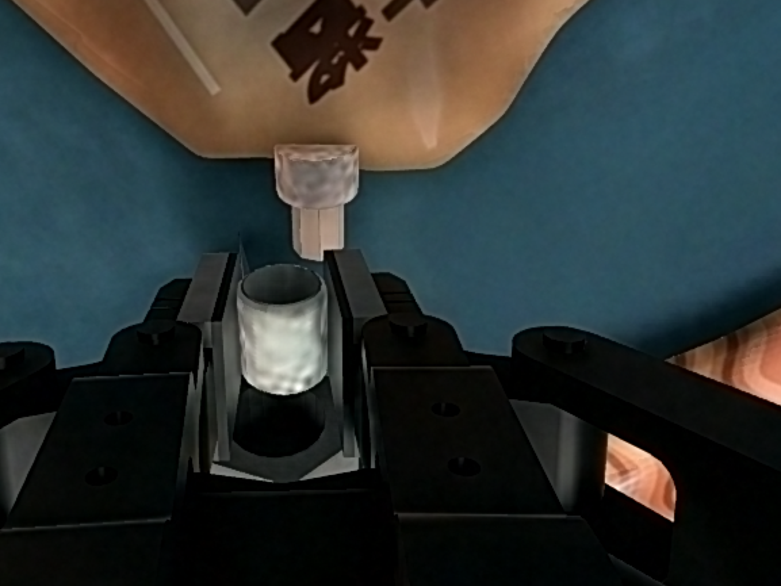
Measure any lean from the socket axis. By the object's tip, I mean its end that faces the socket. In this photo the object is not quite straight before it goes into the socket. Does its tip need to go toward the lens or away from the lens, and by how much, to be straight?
Away from the lens, 5°
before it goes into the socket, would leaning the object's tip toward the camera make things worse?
yes
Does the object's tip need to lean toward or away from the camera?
It needs to lean away from the camera.
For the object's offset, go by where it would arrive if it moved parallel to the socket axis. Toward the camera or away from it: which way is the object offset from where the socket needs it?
Away
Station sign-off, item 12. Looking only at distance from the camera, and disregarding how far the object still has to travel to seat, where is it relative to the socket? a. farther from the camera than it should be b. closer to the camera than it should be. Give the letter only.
a
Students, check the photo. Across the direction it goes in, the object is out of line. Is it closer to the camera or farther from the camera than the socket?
Farther
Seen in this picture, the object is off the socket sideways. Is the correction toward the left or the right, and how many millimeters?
Toward the left, 2 mm
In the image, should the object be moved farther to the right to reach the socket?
No
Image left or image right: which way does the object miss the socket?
Image right
